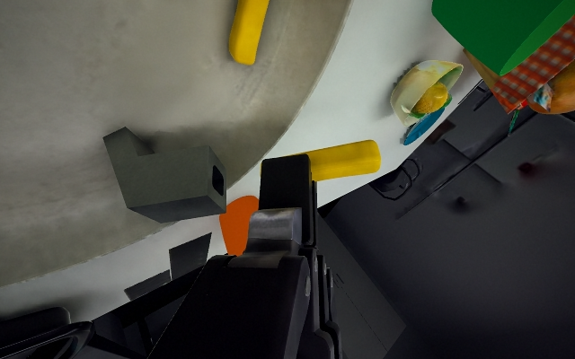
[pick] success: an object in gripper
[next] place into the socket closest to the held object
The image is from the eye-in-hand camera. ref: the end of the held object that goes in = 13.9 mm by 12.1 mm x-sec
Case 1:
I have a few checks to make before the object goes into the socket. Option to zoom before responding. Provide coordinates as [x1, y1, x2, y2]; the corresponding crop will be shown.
[190, 80, 400, 290]
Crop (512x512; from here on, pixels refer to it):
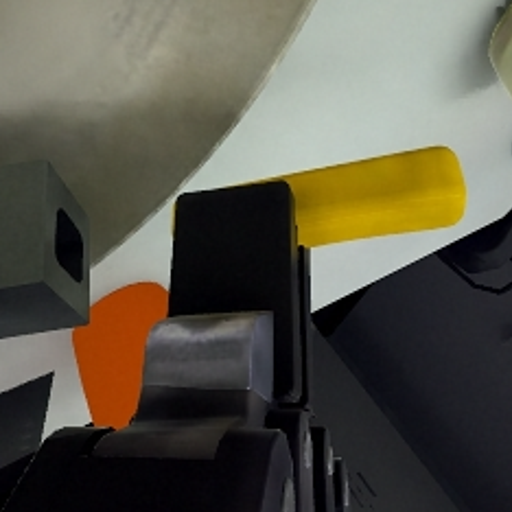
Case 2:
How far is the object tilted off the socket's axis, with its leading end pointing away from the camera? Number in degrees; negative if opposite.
+11.8
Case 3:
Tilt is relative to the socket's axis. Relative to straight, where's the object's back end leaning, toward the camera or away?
It's leaning toward the camera.
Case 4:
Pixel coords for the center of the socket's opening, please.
(70, 246)
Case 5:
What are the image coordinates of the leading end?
(177, 232)
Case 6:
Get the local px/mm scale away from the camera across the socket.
1.7
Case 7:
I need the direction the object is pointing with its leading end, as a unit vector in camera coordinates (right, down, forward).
[-0.96, 0.15, 0.24]
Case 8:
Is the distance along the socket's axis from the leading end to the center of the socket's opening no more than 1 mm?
No
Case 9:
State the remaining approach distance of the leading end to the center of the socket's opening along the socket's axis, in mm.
21.9 mm
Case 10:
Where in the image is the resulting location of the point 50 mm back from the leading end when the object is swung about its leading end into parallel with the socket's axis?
(426, 191)
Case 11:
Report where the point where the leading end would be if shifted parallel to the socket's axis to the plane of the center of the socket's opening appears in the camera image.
(70, 249)
